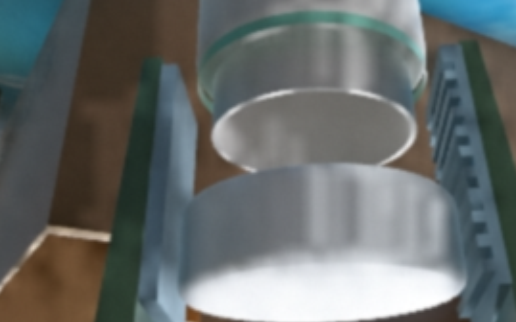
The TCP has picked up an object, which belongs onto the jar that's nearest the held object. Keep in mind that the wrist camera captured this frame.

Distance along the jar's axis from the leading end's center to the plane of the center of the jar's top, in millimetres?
19.1 mm
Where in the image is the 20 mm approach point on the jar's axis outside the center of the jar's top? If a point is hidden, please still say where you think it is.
[318, 230]
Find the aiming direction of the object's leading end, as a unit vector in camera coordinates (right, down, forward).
[-0.03, -0.88, 0.48]
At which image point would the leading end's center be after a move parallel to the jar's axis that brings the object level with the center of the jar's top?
[313, 122]
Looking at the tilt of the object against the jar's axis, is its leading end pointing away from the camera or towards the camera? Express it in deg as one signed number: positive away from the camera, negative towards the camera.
-1.2
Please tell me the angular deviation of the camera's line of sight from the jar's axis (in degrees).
63.8
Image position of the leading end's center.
[317, 213]
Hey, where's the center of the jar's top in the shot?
[314, 139]
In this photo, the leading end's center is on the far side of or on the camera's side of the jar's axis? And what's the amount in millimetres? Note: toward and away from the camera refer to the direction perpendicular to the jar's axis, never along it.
7.5 mm to the camera's side
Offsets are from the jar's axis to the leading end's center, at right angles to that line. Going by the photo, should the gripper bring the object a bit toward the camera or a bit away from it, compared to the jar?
A bit away from the camera, 7.5 mm.
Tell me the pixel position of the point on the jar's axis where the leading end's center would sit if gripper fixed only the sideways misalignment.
[317, 226]
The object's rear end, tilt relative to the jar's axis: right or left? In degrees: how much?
0.3° right
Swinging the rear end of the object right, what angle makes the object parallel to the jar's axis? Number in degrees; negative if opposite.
-0.3
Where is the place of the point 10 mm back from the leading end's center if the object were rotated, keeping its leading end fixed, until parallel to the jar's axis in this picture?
[320, 266]
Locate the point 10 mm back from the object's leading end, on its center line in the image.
[320, 266]
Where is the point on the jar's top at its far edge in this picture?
[315, 179]
